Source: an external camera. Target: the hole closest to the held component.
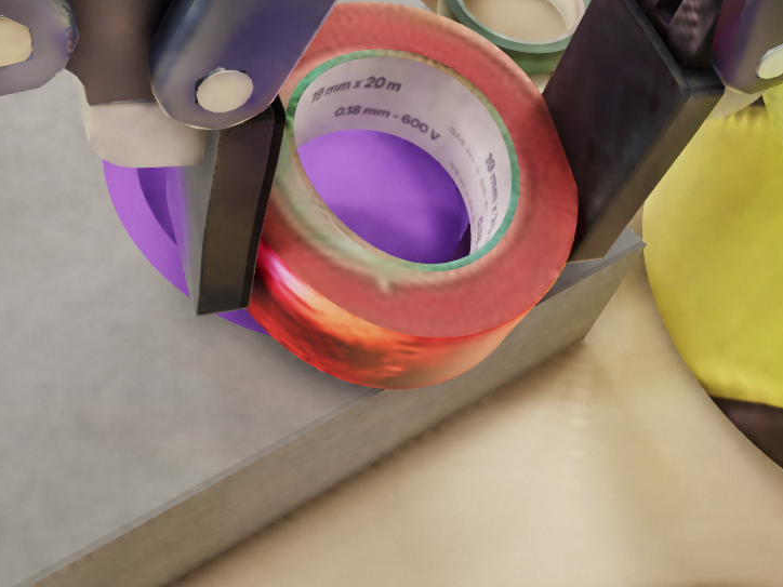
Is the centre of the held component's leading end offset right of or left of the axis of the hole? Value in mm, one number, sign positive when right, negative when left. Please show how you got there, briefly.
Leading end at [374, 221], hole at [308, 159]
Gap along the axis ≈ 5.3 mm
Pushed straight in, it lands at [369, 241]
Its miss has a component of 74.8 px right
Scale that way ≈ 6.41 px/mm
Offset = 74.8 / 6.41 = 11.7 mm
=> 11.7
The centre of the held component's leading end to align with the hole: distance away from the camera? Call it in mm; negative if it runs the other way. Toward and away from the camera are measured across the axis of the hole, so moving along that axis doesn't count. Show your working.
Leading end at [374, 221], hole at [308, 159]
Gap along the axis ≈ 5.3 mm
Pushed straight in, it lands at [369, 241]
Its miss has a component of 69.3 px towards the camera
Scale that way ≈ 5.06 px/mm
Offset = 69.3 / 5.06 = 13.7 mm
=> 13.7
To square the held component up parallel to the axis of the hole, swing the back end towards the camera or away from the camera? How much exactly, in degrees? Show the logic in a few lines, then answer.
If it were straight, the held component would be seen about 37° from end-on
It's seen about 32° from end-on
Its back end leans 37 - 32 = 5° towards the camera, so its leading end points away from the camera
=> Away, 5 degrees
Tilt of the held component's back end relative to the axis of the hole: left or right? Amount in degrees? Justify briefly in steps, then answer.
Leading end at [374, 221]
10 mm back along its center line: [392, 187]
If it were straight, that would be at [384, 179]
The difference has a component of 9.5 px right
At about 7.19 px/mm, that's 9.5 / 7.19 = 1.3 mm
Its back end leans asin(1.3 / 10) = 7° that way, so its leading end points left
=> Right, 7 degrees
